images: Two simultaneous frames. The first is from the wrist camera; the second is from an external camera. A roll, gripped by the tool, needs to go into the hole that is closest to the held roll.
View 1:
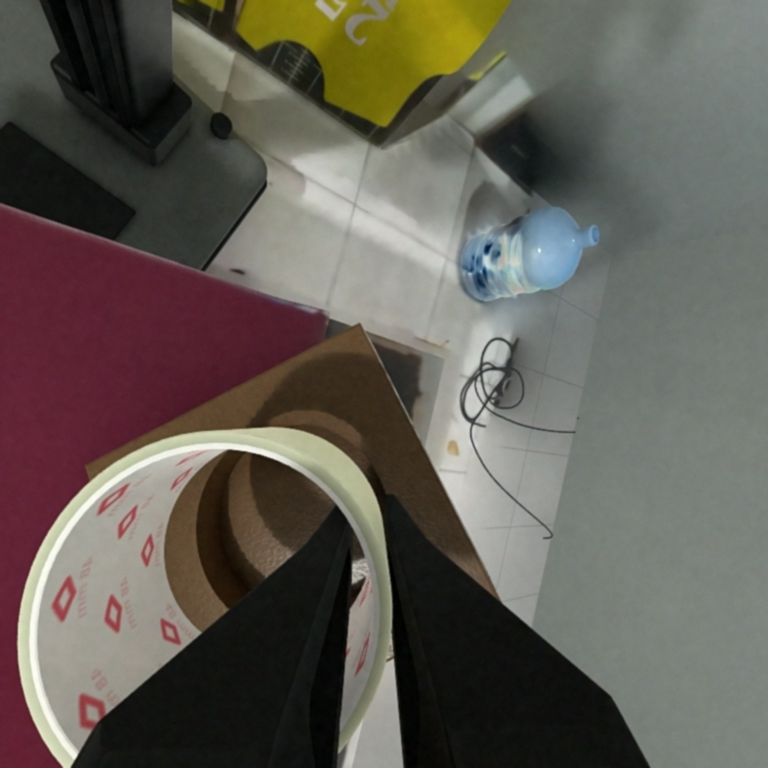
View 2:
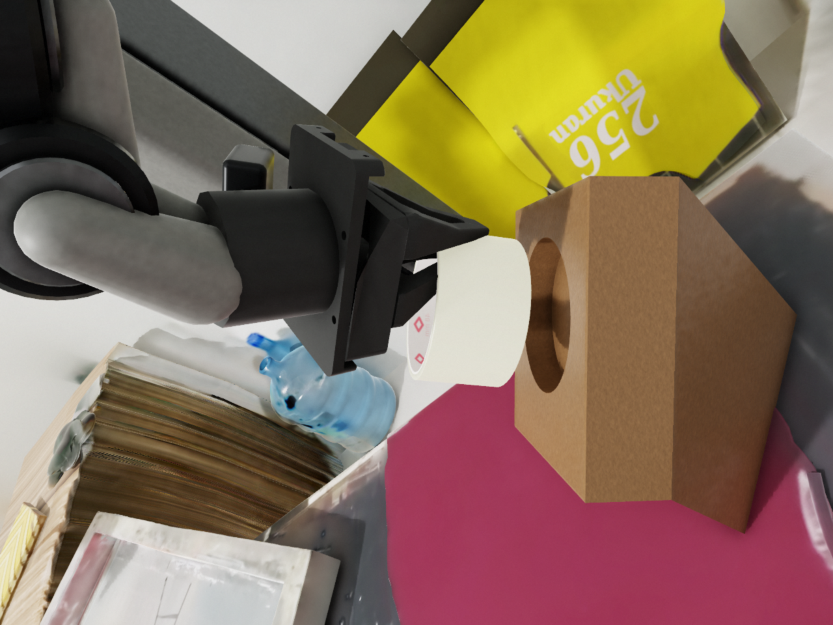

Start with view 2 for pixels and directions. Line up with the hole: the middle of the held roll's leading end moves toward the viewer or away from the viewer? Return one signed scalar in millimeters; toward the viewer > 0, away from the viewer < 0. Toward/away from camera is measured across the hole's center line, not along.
-1.3
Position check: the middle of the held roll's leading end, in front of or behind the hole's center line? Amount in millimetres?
In front, 1.3 mm
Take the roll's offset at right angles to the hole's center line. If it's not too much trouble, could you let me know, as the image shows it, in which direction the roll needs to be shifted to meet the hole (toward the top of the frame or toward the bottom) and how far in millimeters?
Toward the bottom of the frame, 1.6 mm
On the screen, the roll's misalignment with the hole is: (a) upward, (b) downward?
(a) upward
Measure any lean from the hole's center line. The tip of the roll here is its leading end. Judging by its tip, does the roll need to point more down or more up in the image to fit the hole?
up
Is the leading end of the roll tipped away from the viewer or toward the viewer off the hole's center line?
Away
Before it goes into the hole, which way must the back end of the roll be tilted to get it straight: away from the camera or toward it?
The back end must be tilted 6° away from the camera.
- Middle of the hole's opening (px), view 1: [290, 524]
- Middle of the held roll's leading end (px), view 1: [269, 542]
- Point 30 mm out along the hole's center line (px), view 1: [257, 546]
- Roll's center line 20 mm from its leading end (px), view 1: [251, 565]
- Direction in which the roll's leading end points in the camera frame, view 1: [-0.04, 0.11, 0.99]
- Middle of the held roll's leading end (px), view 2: [502, 312]
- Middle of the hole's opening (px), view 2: [543, 315]
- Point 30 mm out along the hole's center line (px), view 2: [492, 315]
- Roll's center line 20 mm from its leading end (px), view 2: [469, 309]
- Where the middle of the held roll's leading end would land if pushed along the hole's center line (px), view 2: [544, 312]
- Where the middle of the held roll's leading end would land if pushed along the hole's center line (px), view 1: [294, 525]
